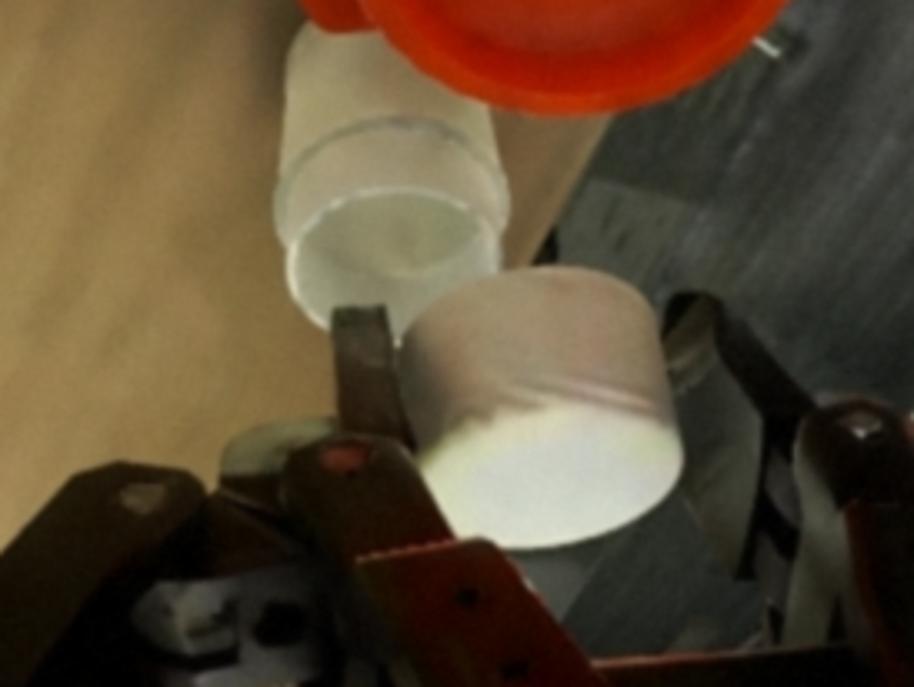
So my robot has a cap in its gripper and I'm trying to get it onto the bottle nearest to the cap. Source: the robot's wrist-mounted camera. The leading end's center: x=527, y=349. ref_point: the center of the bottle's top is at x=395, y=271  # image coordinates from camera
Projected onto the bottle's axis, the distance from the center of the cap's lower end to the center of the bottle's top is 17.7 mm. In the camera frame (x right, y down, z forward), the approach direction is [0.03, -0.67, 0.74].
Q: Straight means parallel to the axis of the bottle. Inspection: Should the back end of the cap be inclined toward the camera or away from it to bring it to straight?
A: The back end should be inclined 8° toward the camera.

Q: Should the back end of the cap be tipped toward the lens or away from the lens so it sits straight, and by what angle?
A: Toward the lens, 8°

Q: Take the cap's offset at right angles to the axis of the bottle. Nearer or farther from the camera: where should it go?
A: farther

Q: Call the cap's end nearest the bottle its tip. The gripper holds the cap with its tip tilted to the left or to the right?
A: The tip is tilted to the left.
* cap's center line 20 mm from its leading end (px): x=550, y=489
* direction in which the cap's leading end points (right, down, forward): [-0.03, -0.76, 0.65]
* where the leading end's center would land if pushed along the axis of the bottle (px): x=514, y=252
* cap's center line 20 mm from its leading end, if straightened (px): x=543, y=477
